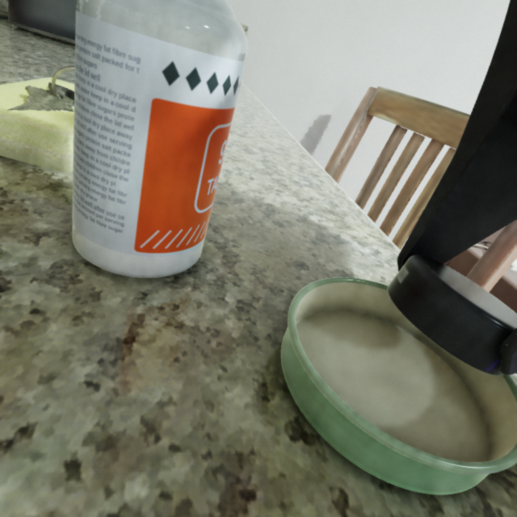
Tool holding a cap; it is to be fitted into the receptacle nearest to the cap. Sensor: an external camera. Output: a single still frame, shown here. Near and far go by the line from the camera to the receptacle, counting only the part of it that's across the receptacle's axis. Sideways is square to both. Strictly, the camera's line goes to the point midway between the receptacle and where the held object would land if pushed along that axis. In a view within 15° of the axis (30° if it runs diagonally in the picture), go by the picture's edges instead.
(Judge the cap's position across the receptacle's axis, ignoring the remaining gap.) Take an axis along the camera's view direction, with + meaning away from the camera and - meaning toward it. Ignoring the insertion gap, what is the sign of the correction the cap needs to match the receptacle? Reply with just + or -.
-
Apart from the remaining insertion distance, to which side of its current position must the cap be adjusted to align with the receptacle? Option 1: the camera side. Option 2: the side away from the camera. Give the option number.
1
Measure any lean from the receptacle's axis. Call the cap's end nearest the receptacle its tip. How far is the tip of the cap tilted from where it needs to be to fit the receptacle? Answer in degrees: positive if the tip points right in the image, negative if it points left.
-6°
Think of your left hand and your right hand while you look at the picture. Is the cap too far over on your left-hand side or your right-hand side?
It's too far over on the right-hand side.
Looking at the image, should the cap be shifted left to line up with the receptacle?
Yes
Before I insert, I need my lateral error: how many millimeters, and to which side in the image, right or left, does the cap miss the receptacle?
5.4 mm, right
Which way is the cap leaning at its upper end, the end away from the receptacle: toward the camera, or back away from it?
Back away from it
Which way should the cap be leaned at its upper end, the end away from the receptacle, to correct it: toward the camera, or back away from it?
Toward the camera
